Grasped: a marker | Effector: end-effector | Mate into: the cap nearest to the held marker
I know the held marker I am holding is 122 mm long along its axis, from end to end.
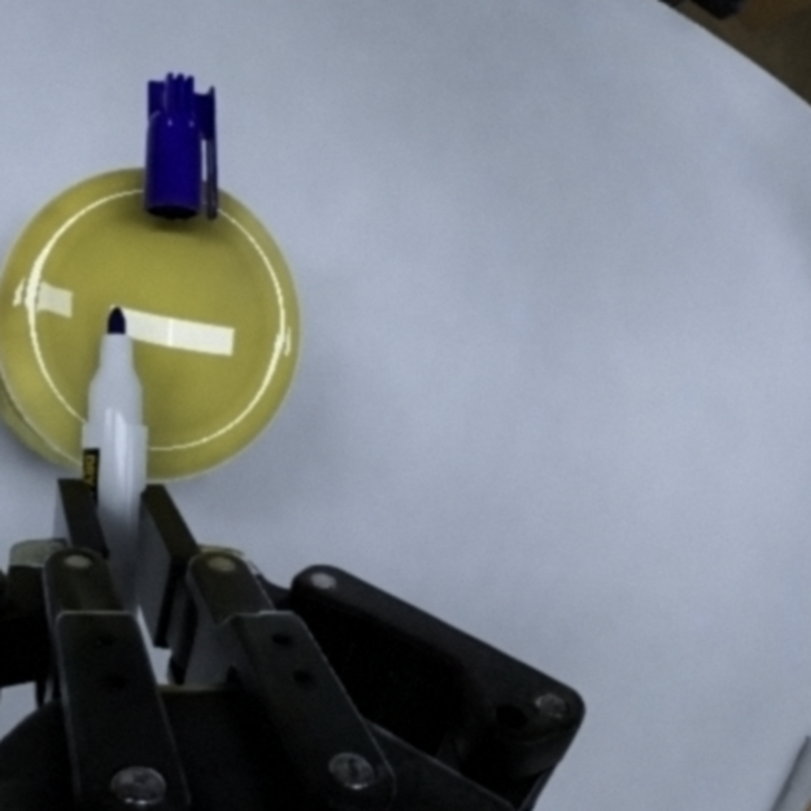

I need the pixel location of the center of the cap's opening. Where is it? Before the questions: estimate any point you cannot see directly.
[172, 212]
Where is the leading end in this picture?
[116, 306]
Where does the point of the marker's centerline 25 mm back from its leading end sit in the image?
[115, 411]
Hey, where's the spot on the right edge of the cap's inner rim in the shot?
[197, 214]
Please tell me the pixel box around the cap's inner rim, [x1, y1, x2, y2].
[147, 204, 197, 218]
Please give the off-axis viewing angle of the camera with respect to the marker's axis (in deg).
75
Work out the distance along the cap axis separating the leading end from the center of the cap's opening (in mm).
28.5
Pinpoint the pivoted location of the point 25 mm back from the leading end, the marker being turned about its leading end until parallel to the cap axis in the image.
[109, 411]
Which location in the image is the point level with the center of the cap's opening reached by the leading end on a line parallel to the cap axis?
[122, 191]
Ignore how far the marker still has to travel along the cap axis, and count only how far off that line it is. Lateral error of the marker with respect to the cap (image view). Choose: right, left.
Left
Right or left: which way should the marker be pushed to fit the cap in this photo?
It should be pushed to the right.
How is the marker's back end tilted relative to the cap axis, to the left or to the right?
Right
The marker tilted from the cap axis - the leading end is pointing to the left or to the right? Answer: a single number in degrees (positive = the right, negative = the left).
-4
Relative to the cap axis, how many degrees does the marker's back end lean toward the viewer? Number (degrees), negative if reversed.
+6
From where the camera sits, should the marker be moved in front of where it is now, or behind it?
behind
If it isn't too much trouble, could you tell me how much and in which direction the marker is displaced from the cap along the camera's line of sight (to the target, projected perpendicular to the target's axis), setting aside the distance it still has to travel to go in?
15.3 mm toward the camera
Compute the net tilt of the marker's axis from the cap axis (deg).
7
